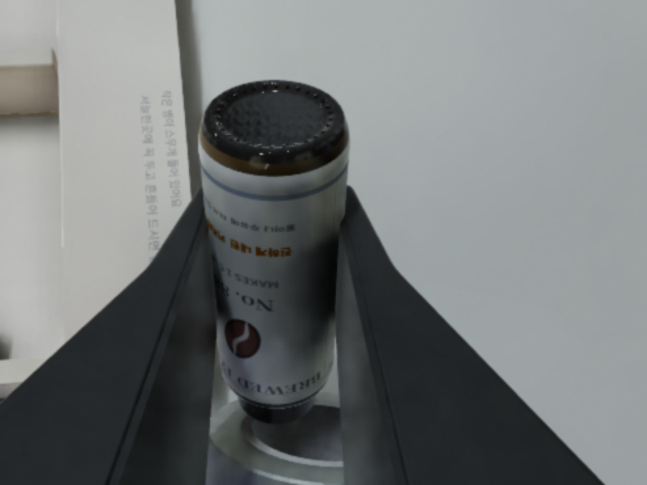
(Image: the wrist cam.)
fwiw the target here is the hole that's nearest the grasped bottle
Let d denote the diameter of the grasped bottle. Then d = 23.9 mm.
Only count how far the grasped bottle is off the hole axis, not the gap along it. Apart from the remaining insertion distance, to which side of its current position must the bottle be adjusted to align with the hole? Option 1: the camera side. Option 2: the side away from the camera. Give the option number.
1
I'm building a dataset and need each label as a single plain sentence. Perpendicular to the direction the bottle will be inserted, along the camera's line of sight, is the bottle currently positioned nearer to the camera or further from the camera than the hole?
It is positioned further from the camera.
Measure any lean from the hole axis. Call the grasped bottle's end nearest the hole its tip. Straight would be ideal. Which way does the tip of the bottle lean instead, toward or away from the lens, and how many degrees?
Away from the lens, 34°
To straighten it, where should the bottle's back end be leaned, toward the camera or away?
It should be leaned away from the camera.
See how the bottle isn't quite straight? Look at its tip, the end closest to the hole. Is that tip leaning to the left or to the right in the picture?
Right
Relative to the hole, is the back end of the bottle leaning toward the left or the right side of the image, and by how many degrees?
Toward the left side, 2 degrees
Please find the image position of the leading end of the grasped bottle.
(276, 390)
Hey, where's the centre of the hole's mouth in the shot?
(321, 430)
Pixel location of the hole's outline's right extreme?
(390, 436)
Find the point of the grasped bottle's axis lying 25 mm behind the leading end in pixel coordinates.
(276, 313)
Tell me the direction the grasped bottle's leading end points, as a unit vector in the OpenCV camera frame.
[-0.01, 0.73, 0.69]
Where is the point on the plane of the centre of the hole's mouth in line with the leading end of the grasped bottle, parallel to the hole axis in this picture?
(275, 415)
